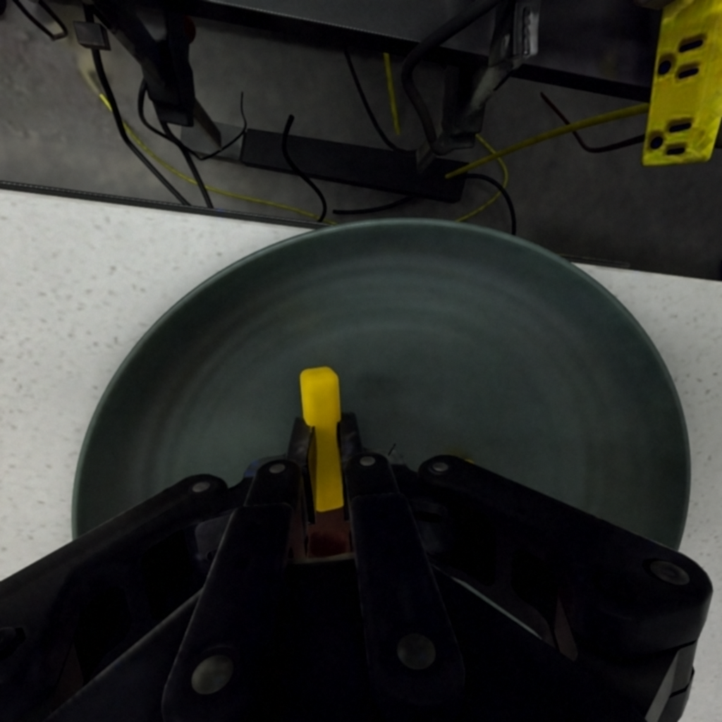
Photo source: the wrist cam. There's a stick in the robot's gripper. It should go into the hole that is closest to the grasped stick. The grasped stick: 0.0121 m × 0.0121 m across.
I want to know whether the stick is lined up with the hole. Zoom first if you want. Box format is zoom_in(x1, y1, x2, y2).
zoom_in(210, 370, 430, 590)
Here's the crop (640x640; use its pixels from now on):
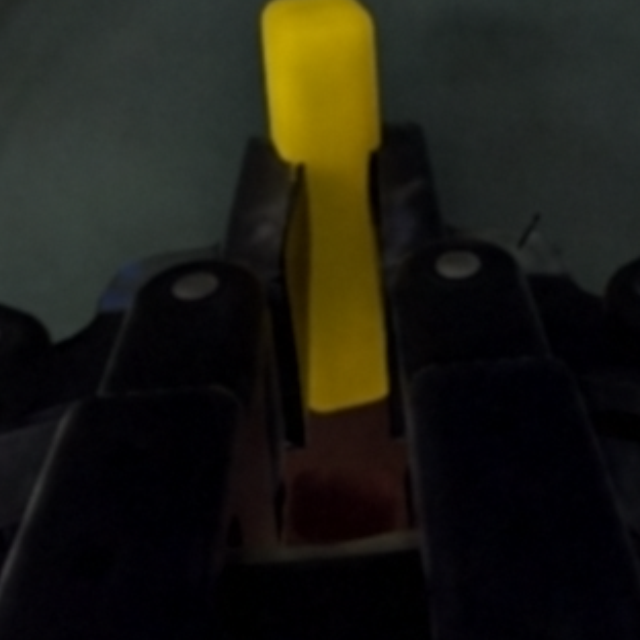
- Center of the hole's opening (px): (344, 502)
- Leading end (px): (343, 388)
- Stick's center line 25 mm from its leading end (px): (330, 213)
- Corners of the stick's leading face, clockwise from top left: (292, 373), (374, 355), (396, 403), (309, 423)
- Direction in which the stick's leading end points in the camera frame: [0.04, 0.96, 0.26]
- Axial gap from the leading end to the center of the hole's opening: 13.1 mm
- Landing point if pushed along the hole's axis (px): (339, 475)
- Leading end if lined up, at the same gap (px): (348, 412)
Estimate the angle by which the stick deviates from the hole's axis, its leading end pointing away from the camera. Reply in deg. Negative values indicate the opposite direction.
2
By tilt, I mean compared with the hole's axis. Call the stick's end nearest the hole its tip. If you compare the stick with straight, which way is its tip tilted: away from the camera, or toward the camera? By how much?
Away from the camera, 2 degrees
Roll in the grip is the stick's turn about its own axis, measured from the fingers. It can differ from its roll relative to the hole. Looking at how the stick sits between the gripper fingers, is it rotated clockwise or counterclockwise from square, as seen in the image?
Counterclockwise
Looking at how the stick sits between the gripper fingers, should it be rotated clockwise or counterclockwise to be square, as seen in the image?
Clockwise
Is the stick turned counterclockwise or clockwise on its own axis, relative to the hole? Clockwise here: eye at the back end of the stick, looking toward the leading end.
Counterclockwise
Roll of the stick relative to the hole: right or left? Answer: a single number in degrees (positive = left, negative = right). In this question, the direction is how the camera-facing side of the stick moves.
-13
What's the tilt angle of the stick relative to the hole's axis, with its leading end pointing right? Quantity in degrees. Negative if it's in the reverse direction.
6
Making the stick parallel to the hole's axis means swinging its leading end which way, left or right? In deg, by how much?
Left, 6°
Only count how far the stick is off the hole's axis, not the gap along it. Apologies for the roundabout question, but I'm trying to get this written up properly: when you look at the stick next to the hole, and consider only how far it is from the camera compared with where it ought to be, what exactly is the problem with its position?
It's too far from the camera
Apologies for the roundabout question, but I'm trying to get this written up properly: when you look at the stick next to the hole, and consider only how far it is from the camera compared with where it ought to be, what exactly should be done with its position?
Move it closer to the camera
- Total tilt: 6°
